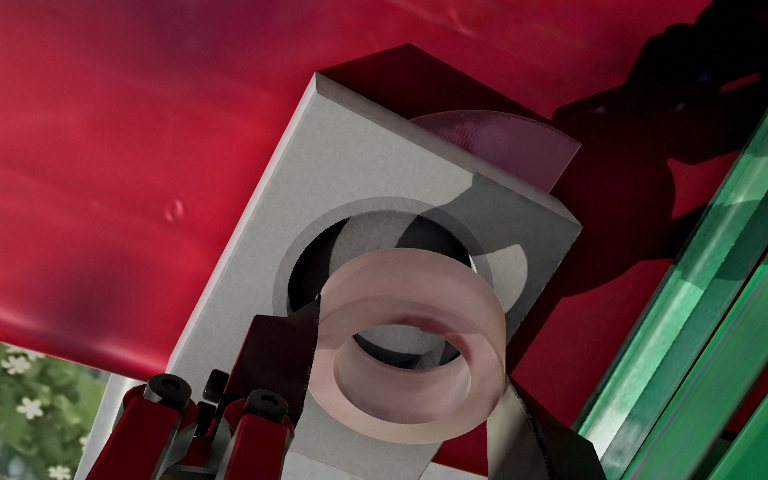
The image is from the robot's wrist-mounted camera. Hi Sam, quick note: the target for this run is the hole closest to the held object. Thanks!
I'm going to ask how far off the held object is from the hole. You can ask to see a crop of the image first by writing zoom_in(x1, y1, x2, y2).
zoom_in(190, 20, 650, 480)
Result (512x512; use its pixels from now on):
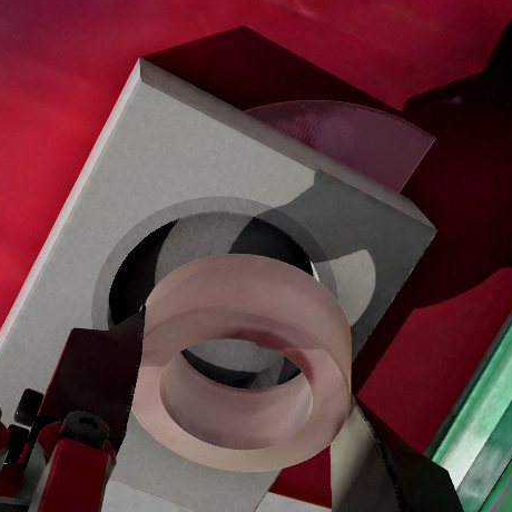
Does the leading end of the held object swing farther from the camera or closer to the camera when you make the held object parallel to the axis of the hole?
Farther
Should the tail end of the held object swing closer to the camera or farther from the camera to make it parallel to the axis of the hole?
Closer
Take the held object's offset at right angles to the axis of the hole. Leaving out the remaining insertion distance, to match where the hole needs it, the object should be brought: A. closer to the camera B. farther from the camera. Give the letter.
A
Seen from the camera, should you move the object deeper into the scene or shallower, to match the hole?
Shallower
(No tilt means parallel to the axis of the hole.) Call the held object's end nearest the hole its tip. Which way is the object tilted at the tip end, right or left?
Right
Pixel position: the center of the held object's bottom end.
(244, 337)
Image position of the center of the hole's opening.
(216, 313)
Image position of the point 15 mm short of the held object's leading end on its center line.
(236, 390)
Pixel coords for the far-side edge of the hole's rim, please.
(237, 404)
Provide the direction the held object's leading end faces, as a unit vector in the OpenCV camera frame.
[0.13, -0.58, 0.81]
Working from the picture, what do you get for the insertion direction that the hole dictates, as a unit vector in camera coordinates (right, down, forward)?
[-0.09, -0.36, 0.93]
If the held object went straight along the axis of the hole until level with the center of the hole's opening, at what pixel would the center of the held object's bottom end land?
(238, 313)
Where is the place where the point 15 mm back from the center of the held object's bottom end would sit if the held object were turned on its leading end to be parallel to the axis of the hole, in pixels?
(254, 375)
